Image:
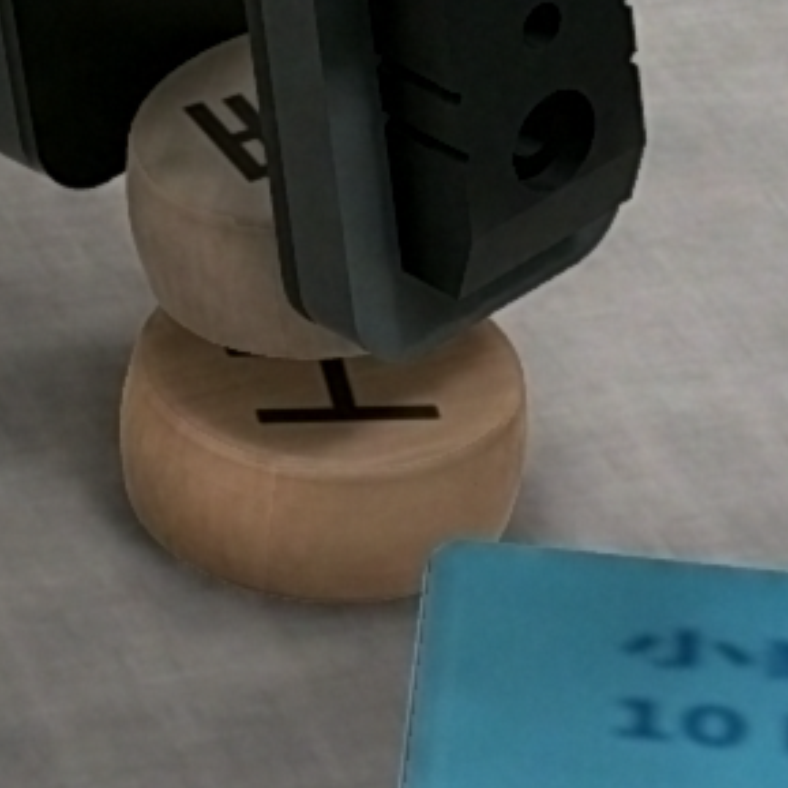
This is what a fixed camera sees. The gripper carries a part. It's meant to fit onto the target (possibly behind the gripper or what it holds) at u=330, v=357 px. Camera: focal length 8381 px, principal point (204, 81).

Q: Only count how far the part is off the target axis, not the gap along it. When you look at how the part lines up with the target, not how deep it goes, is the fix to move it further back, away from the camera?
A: No
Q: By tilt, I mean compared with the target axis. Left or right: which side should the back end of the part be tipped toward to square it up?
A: Right
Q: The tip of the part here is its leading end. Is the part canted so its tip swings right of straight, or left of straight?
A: Right
